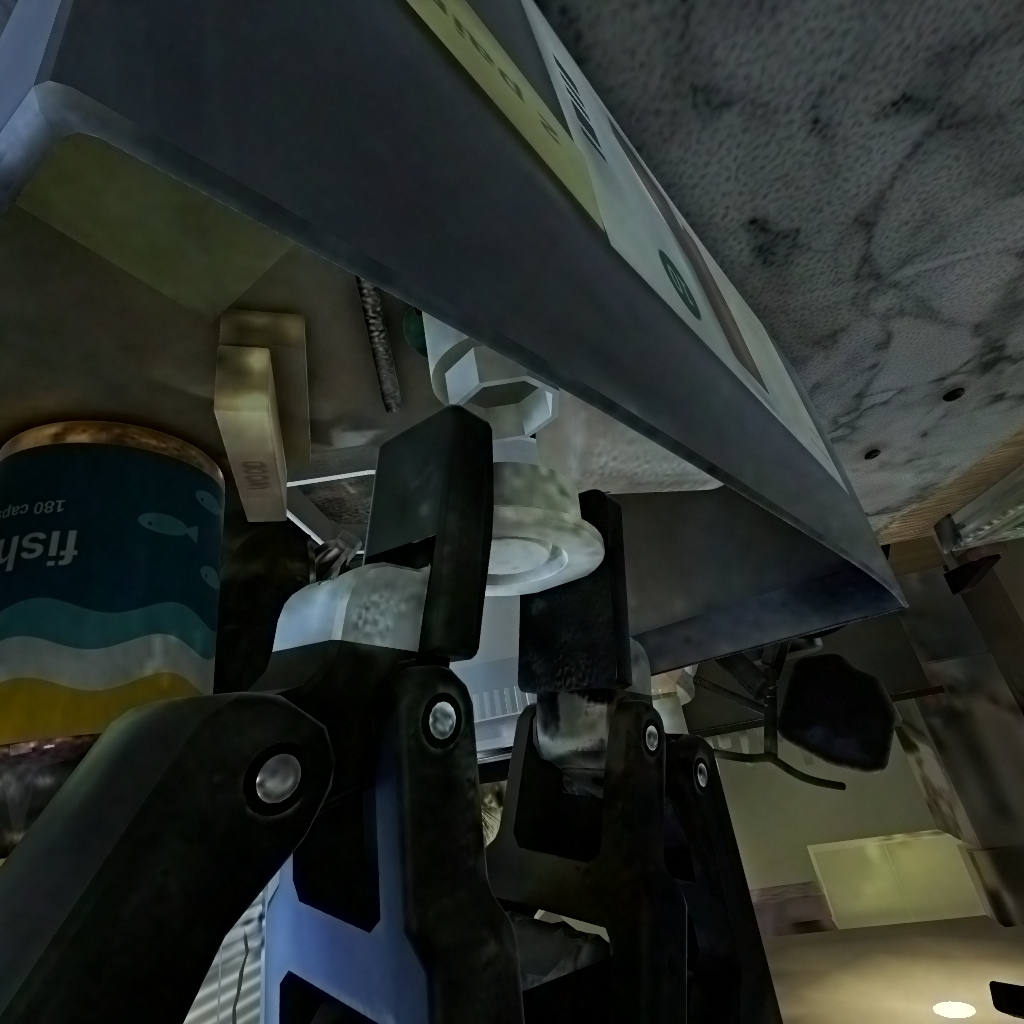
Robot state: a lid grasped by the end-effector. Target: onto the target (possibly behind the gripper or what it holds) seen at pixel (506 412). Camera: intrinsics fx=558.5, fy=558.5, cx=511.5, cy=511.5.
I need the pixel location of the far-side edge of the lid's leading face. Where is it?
(508, 534)
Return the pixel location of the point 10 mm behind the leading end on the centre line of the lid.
(503, 552)
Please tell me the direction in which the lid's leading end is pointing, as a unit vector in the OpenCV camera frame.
[-0.05, -0.89, 0.46]
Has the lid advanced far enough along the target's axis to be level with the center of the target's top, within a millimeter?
no
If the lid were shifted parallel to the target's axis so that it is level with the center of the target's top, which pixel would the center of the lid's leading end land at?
(486, 414)
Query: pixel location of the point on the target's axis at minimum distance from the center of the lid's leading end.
(523, 500)
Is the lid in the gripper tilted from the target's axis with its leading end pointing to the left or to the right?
right
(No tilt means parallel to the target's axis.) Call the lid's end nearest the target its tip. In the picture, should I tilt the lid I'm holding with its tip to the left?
Yes
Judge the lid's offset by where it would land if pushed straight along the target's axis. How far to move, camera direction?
0.9 mm away from the camera.
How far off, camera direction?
0.9 mm too close to the camera.
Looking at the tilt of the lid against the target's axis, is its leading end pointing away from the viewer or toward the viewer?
away
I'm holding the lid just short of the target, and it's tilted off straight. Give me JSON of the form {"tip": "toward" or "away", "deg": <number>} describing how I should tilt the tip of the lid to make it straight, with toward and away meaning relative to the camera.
{"tip": "toward", "deg": 3}
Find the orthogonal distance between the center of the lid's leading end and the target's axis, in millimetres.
4.1 mm
